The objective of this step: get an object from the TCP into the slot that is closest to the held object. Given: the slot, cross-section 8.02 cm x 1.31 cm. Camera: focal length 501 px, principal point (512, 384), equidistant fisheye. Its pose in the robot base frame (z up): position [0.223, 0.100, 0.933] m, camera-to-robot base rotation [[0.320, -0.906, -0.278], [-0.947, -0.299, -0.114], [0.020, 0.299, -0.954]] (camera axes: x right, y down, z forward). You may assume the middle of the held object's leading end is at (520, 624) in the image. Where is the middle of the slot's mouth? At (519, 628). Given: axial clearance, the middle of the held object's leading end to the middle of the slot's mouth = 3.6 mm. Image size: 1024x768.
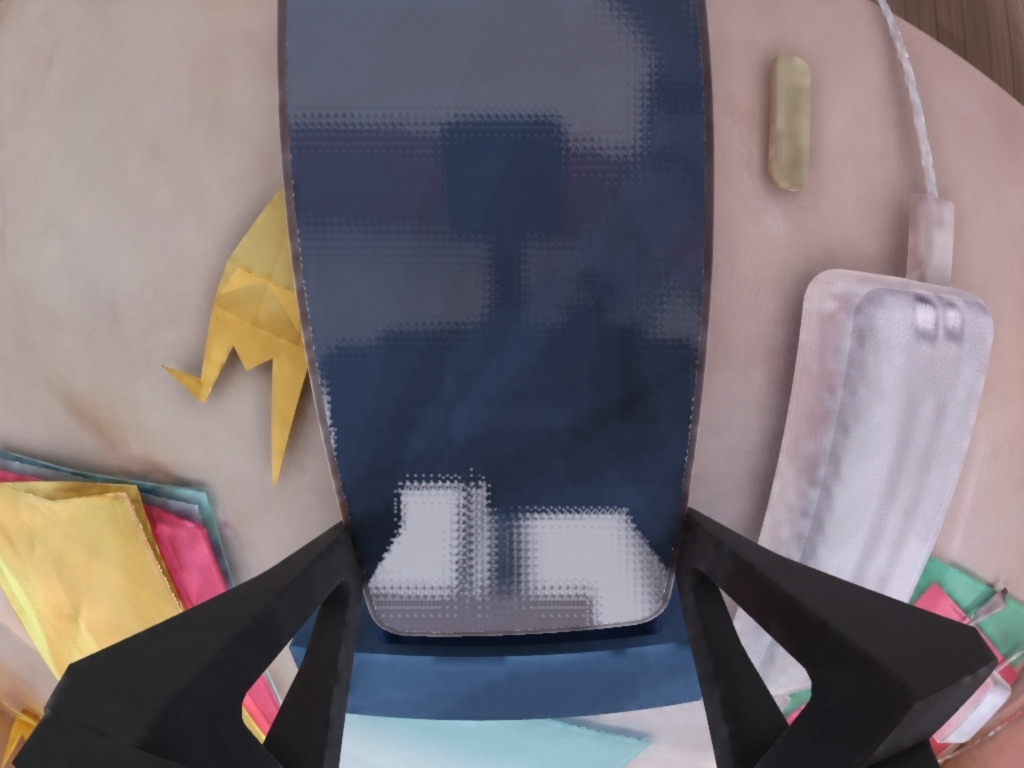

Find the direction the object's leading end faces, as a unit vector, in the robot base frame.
[-0.93, -0.36, -0.08]

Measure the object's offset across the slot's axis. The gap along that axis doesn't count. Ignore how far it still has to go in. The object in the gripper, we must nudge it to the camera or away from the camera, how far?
Away from the camera, 2.1 mm.

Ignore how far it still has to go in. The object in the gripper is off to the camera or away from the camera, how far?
To the camera, 2.1 mm.

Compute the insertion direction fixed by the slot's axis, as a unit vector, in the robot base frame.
[-0.94, -0.34, 0.00]

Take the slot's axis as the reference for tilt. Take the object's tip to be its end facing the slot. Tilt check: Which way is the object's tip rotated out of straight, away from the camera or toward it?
The tip is rotated 4° away from the camera.

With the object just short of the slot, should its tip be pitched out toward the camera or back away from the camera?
Out toward the camera

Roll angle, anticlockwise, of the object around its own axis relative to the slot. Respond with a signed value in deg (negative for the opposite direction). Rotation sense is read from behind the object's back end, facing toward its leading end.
0

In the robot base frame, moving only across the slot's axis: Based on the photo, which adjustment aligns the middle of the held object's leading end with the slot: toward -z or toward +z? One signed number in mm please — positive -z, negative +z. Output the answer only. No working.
2.1

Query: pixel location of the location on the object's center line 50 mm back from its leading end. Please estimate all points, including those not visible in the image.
(512, 467)

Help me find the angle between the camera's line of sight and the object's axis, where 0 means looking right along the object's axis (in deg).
41°

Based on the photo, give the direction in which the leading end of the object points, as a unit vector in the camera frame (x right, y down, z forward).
[0.04, 0.93, 0.37]

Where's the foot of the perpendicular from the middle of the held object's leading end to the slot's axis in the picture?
(519, 619)
